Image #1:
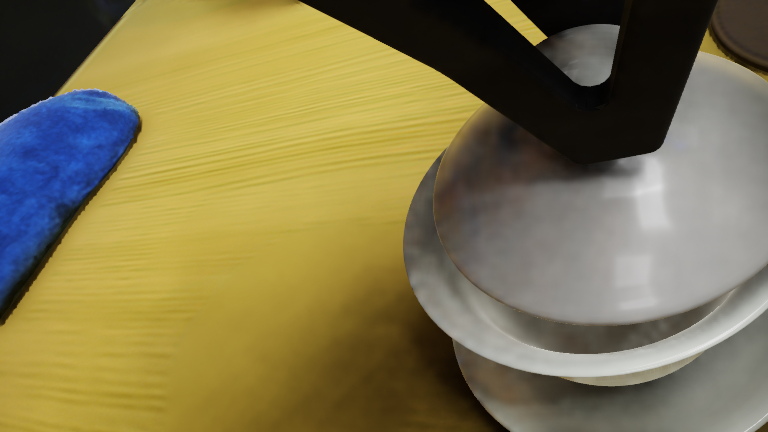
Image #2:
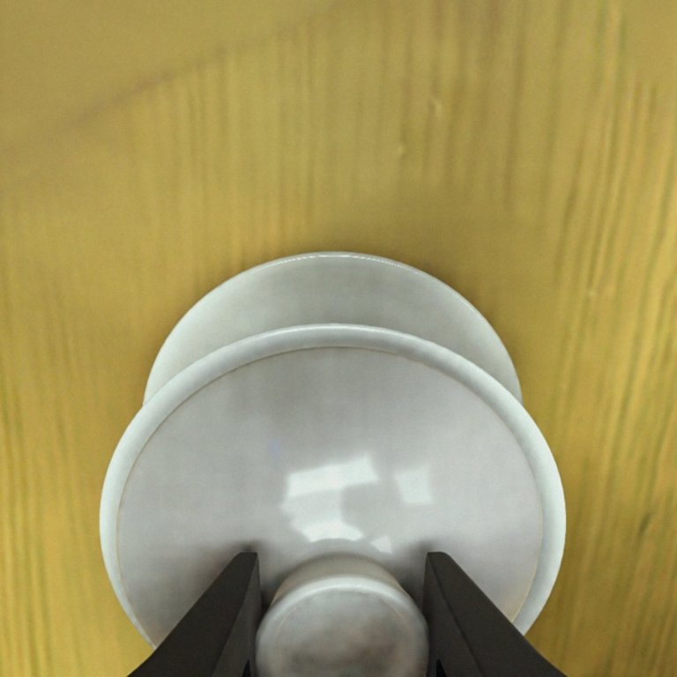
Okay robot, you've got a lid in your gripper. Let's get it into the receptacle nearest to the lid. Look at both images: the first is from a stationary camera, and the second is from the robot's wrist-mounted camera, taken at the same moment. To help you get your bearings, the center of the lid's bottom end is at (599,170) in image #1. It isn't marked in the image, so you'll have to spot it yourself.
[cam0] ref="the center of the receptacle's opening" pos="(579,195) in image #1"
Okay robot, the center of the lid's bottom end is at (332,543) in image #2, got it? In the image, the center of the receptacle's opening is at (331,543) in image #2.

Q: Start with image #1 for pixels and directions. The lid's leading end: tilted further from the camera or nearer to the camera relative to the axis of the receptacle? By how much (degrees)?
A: 3 degrees further
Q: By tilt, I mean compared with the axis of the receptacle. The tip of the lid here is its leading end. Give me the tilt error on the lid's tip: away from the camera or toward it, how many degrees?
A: Away from the camera, 3°
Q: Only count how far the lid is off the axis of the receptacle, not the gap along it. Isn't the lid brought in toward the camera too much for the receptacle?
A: Yes
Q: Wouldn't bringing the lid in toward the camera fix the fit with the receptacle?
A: No
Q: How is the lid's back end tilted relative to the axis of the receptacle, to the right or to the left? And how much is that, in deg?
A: 1 degree right
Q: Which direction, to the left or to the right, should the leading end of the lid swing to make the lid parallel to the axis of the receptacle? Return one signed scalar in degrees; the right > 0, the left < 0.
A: 1
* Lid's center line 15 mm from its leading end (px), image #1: (588,121)
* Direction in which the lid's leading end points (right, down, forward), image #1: [0.40, 0.58, 0.71]
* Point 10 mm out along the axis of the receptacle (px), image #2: (331,577)
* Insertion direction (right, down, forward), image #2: [-0.01, -0.34, 0.94]
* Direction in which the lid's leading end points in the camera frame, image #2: [-0.06, -0.31, 0.95]
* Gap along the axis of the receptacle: 7.6 mm
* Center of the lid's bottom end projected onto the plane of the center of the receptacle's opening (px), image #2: (332,518)
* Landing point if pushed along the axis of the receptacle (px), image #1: (604,193)
